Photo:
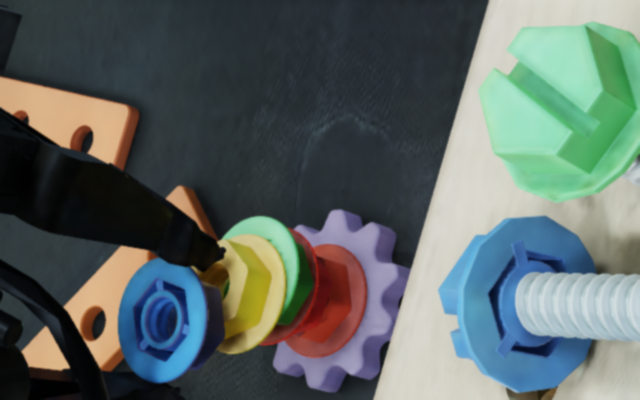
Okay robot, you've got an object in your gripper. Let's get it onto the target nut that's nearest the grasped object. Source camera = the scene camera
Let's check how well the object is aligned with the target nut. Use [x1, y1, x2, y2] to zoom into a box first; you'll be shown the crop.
[20, 100, 320, 400]
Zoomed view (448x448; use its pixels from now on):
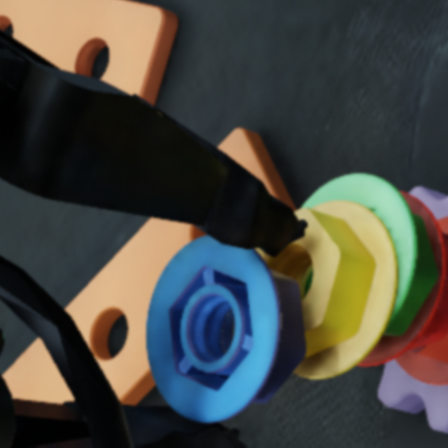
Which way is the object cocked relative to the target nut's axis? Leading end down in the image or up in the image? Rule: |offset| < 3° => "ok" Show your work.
Leading end at (257, 332)
10 mm back along its center line: (219, 328)
If it were straight, that would be at (220, 322)
The difference has a component of 6.4 px down in the image
At about 5.47 px/mm, that's 6.4 / 5.47 = 1.2 mm
Its tail end leans asin(1.2 / 10) = 7° that way, so its leading end points up in the image
=> up
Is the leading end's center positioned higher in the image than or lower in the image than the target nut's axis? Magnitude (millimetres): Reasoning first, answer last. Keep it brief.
Leading end at (257, 332), target nut at (286, 277)
Gap along the axis ≈ 1.5 mm
Pushed straight on, it lands at (263, 334)
Its miss has a component of 61.3 px down in the image
Scale that way ≈ 5.38 px/mm
Offset = 61.3 / 5.38 = 11.4 mm
=> 11.4 mm lower
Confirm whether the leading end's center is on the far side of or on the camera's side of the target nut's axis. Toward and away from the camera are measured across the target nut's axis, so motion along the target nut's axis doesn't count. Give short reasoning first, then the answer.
Leading end at (257, 332), target nut at (286, 277)
Gap along the axis ≈ 1.5 mm
Pushed straight on, it lands at (263, 334)
Its miss has a component of 7.1 px away from the camera
Scale that way ≈ 3.81 px/mm
Offset = 7.1 / 3.81 = 1.9 mm
=> far side
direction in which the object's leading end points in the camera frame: [0.66, 0.12, 0.74]
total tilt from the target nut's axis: 7°
